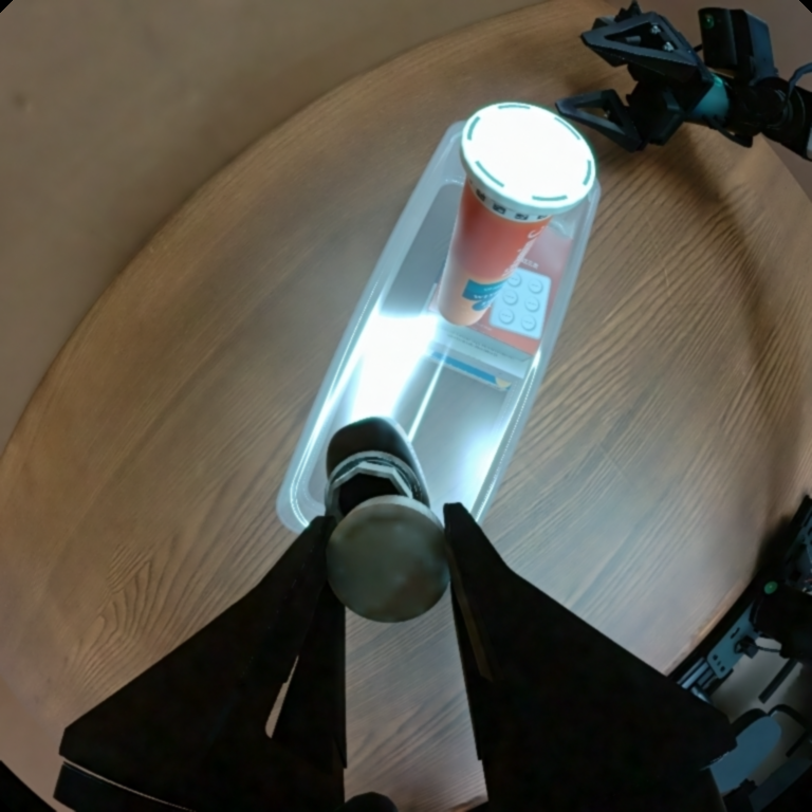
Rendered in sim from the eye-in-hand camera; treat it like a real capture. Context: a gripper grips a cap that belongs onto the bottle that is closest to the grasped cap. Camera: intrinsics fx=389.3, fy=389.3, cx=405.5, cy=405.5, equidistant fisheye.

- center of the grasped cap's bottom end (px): (391, 550)
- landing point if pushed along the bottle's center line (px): (392, 545)
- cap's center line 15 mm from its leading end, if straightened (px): (389, 572)
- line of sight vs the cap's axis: 14°
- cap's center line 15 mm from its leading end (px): (387, 566)
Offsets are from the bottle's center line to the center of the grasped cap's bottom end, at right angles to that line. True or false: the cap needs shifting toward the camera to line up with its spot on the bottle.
True
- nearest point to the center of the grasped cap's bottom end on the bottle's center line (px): (366, 514)
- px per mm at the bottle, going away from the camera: 3.6
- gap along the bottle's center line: 3.9 mm
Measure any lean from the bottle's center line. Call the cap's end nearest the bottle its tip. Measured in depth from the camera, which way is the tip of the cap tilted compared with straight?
Away from the camera
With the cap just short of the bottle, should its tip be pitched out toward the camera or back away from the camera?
Out toward the camera
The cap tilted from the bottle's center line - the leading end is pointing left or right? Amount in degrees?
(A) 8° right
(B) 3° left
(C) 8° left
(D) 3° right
D
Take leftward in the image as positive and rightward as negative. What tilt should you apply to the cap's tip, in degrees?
3°
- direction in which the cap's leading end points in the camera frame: [0.03, 0.13, 0.99]
